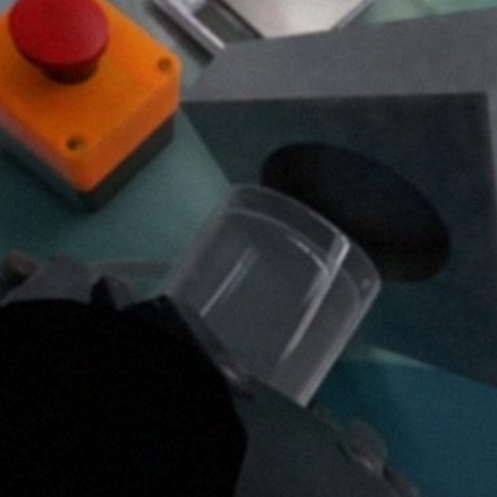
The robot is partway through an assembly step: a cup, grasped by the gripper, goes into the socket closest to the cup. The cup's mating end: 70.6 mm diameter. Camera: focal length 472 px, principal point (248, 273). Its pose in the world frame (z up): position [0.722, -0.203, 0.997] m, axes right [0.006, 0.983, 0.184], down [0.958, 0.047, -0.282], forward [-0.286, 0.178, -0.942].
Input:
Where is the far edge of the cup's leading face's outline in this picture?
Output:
(288, 265)
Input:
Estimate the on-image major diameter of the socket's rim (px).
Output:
209 px
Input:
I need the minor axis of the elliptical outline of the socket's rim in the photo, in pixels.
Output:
111 px
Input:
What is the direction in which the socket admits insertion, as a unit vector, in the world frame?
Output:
[-0.84, 0.54, 0.00]
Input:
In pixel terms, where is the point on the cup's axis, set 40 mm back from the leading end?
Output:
(242, 327)
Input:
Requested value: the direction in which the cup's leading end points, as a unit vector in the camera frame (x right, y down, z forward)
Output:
[0.55, -0.80, 0.22]
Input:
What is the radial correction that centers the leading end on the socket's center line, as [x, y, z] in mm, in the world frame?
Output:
[4.6, 7.2, 22.3]
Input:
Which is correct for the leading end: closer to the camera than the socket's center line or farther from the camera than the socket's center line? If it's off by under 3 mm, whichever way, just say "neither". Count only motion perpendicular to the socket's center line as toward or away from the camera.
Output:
Farther
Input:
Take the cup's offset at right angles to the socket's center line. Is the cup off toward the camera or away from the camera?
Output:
away from the camera
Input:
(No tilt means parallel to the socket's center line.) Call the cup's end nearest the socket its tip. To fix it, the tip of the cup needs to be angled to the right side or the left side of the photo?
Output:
It needs to be angled to the left side.
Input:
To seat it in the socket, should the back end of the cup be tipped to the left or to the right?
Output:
right
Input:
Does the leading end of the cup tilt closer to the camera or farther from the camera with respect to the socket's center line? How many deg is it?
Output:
Closer, 7°
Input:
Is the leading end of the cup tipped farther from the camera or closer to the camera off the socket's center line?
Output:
Closer
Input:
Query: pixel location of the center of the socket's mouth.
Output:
(346, 221)
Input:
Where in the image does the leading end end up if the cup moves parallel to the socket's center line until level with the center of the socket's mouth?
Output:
(307, 230)
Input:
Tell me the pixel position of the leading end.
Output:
(299, 243)
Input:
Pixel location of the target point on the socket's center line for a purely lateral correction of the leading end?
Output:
(338, 235)
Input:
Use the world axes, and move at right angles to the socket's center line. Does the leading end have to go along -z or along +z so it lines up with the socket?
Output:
+z
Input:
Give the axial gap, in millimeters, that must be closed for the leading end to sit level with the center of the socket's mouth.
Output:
7 mm
